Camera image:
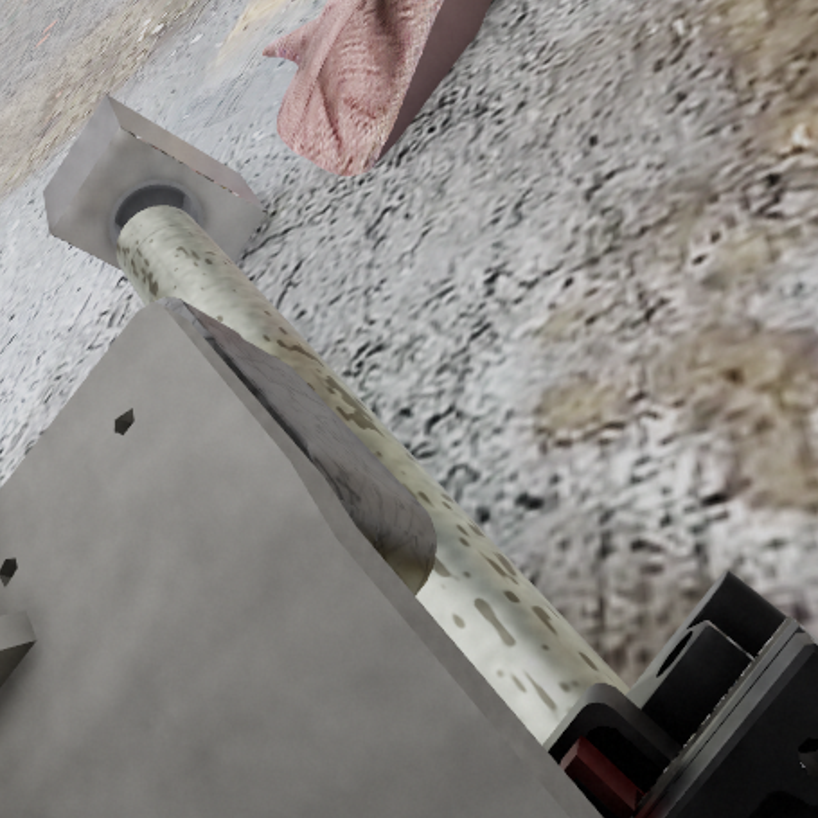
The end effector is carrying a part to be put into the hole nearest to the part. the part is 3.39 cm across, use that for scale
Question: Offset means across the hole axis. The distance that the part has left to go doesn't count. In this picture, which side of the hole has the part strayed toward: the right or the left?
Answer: It has strayed toward the left.

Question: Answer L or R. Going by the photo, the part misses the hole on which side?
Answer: L

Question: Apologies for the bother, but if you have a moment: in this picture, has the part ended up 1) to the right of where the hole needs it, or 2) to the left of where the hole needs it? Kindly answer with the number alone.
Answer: 2

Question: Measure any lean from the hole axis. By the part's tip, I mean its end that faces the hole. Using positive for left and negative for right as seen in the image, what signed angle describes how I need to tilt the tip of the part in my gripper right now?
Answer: -7°

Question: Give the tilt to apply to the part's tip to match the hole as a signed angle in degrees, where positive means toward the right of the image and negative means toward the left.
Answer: +7°

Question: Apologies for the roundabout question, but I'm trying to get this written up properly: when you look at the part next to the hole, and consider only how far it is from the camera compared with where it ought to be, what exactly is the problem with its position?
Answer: It's too close to the camera
